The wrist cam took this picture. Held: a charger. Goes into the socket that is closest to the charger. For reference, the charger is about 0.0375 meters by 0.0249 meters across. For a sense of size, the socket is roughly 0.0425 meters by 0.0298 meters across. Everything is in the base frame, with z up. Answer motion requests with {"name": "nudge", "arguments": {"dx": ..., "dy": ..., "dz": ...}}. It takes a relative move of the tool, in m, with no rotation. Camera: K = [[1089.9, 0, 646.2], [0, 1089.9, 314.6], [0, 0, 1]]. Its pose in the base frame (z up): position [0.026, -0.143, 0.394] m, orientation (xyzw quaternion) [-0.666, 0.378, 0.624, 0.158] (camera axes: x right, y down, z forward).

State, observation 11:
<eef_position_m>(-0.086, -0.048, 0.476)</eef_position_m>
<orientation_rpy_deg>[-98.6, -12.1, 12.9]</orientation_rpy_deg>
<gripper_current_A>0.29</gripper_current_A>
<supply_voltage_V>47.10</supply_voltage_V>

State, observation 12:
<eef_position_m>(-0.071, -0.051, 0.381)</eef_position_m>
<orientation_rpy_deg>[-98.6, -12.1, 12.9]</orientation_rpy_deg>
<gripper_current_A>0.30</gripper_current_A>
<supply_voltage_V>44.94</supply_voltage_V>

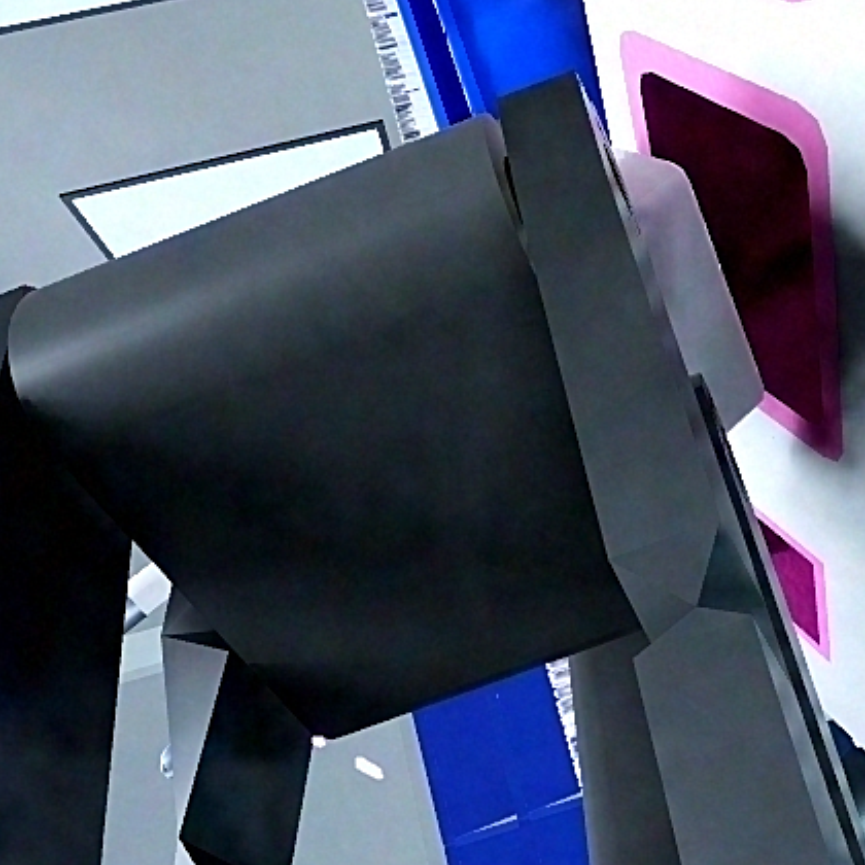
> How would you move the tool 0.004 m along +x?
{"name": "nudge", "arguments": {"dx": 0.004, "dy": 0.000, "dz": 0.000}}
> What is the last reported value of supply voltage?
44.94 V
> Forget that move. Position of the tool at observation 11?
(-0.086, -0.048, 0.476)
